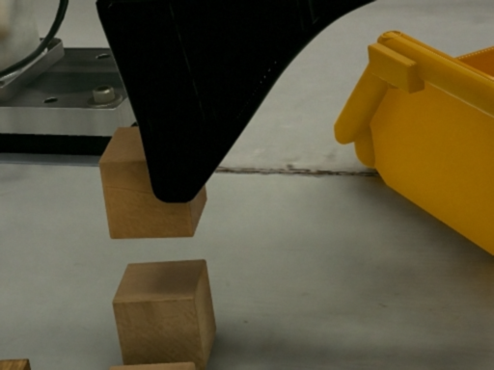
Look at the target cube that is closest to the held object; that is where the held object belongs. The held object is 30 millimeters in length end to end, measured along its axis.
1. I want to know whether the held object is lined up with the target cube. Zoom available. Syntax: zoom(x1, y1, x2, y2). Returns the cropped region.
zoom(80, 160, 290, 370)
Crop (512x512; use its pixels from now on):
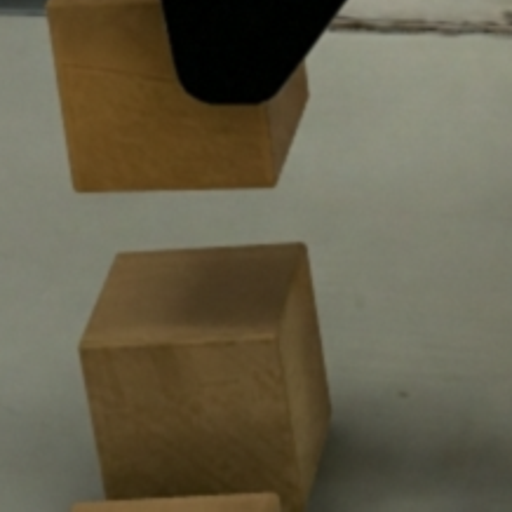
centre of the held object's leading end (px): (193, 146)
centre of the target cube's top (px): (193, 291)
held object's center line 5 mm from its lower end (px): (189, 115)
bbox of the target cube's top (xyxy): [74, 238, 308, 345]
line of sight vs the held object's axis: 64°
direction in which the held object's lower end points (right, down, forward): [0.10, 0.90, 0.42]
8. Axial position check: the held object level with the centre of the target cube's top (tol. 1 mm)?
no
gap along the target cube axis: 23.2 mm
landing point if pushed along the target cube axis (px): (217, 287)
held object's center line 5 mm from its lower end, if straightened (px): (188, 114)
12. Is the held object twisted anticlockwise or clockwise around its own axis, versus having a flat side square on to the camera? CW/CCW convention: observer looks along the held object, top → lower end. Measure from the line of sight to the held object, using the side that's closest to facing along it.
clockwise
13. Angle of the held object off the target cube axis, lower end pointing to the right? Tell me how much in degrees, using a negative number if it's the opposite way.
-1
